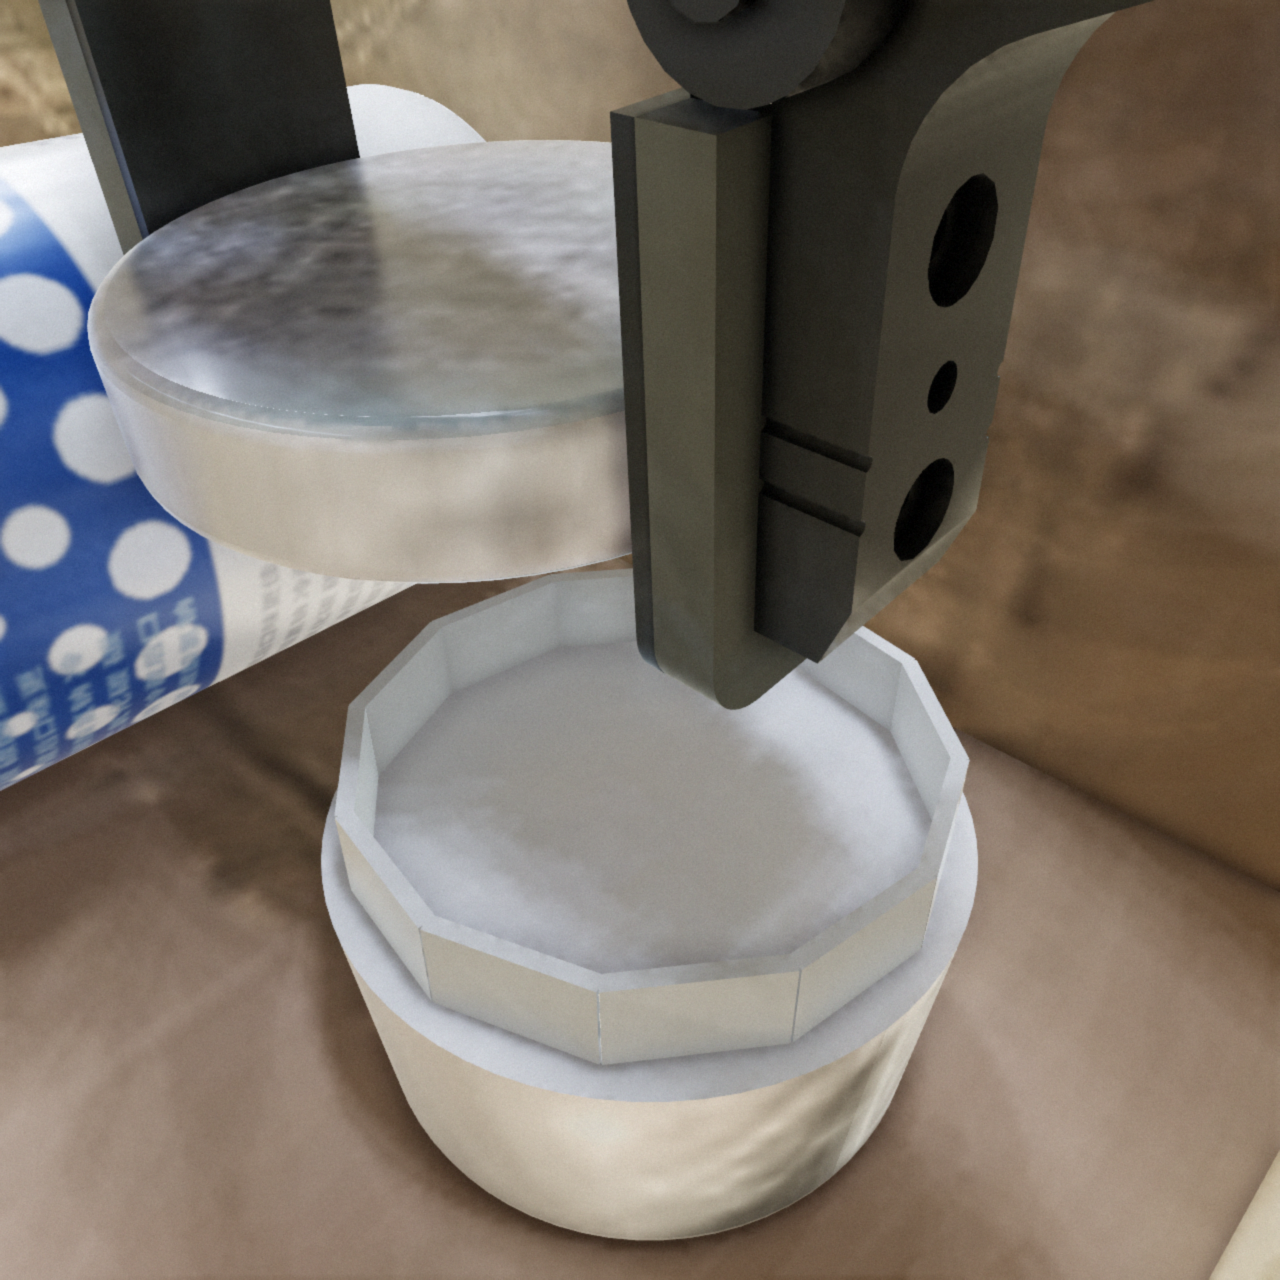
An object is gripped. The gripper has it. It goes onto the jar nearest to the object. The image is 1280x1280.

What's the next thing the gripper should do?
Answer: Swing the object's upper end 2° right and 3° away from the camera, pivoting on its bottom. Move the object 11.5 mm right and 19.5 mm toward the camera. Then push it straight on.
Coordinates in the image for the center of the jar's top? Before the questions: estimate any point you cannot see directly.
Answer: [650, 731]
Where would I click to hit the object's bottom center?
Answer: [491, 385]
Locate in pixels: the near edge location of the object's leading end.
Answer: [481, 590]
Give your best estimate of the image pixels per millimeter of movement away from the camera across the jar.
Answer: 8.2
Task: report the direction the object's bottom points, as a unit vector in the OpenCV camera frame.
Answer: [0.04, 0.77, 0.64]
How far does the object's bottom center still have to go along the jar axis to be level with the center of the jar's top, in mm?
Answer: 21.6 mm
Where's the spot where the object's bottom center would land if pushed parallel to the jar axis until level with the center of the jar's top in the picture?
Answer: [510, 601]
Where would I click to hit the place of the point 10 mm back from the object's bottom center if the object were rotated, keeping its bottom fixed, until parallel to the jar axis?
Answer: [481, 264]
